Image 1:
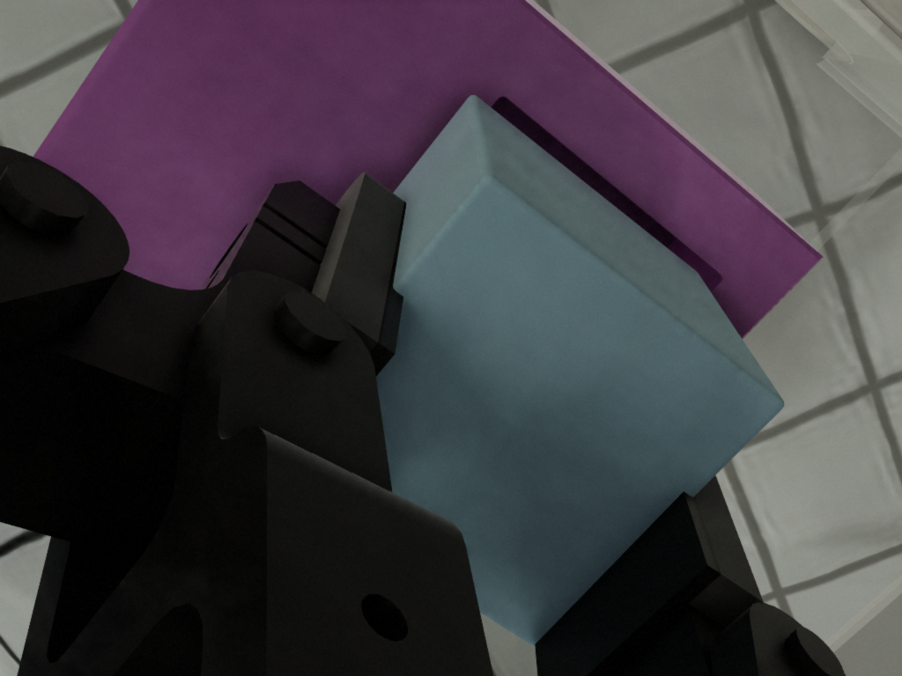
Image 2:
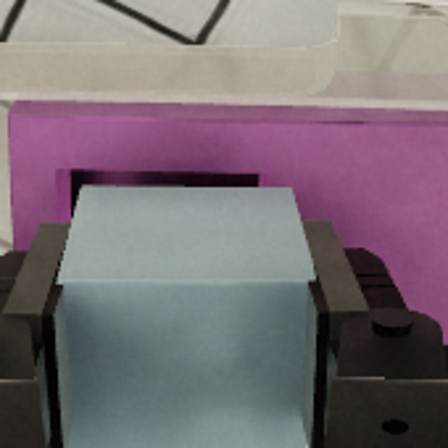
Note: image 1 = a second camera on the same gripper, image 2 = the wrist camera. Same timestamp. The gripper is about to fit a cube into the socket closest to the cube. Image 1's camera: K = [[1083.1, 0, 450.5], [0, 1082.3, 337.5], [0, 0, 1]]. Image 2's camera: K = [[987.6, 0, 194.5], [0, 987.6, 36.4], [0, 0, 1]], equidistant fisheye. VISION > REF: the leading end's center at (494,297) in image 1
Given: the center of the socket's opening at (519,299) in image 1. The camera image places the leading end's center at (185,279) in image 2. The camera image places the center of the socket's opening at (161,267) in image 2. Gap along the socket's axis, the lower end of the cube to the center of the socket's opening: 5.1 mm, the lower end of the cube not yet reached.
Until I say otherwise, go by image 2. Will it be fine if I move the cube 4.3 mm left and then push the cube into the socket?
Yes. It's already straight, so go ahead.
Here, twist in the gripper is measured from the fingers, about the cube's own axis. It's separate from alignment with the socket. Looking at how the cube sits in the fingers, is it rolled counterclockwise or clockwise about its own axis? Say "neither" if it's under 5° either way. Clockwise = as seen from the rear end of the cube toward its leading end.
neither
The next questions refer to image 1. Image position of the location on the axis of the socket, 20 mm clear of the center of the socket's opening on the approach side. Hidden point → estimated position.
(535,366)
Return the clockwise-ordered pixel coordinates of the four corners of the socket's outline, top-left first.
(501,93), (724,277), (534,476), (315,322)
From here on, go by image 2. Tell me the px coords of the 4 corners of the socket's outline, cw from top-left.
(55,168), (270,173), (259,356), (61,352)
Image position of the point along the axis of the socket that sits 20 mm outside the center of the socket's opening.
(158,324)
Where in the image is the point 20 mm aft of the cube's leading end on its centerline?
(186,338)
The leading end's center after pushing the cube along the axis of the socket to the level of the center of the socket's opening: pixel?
(185,266)
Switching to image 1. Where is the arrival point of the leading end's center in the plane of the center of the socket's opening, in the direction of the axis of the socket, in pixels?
(491,282)
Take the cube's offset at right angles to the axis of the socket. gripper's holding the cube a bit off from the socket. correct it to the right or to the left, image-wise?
to the right
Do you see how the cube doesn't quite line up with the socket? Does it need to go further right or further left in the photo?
It needs to go further right.
